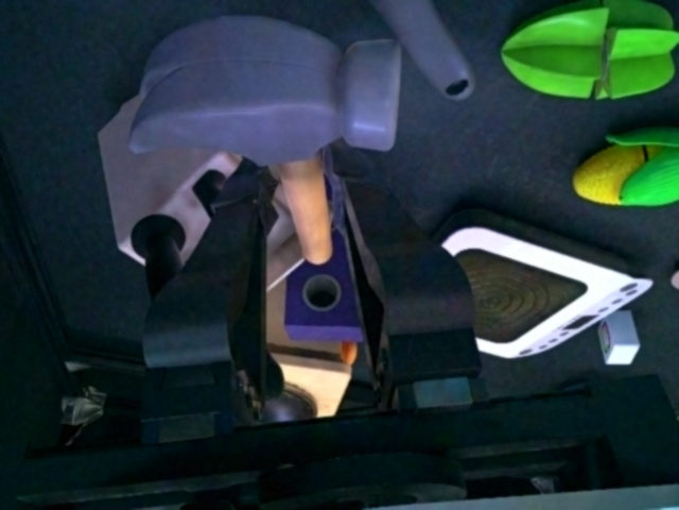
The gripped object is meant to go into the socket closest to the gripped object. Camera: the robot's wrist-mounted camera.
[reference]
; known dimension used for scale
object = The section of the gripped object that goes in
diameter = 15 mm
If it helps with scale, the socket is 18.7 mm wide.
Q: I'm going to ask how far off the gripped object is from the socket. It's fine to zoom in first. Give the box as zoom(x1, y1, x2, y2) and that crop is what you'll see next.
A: zoom(250, 220, 380, 350)
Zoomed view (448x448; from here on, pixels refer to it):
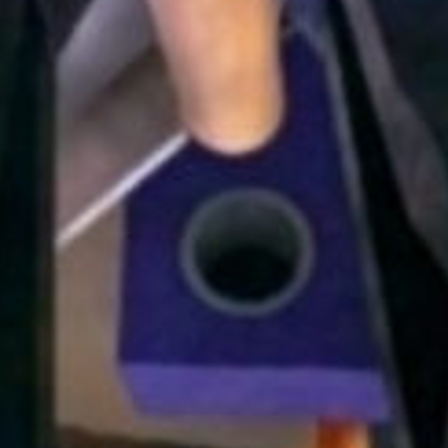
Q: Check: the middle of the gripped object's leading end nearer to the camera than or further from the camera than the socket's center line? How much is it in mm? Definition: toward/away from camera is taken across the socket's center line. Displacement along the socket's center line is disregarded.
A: 7 mm further
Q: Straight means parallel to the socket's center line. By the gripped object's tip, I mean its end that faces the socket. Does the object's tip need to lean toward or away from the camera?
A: It needs to lean toward the camera.
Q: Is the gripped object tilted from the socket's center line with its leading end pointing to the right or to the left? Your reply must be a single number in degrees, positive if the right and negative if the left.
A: 3.0
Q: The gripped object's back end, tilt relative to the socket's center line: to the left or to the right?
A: left
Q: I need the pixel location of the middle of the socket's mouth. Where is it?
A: (247,250)
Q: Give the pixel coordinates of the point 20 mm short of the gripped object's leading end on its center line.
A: (223,64)
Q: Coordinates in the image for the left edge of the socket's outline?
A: (193,254)
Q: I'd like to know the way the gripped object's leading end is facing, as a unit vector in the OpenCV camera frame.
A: [0.03, 0.28, 0.96]
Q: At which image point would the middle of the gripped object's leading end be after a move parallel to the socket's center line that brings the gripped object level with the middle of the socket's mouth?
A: (241,212)
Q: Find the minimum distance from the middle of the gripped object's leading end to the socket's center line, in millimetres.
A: 7
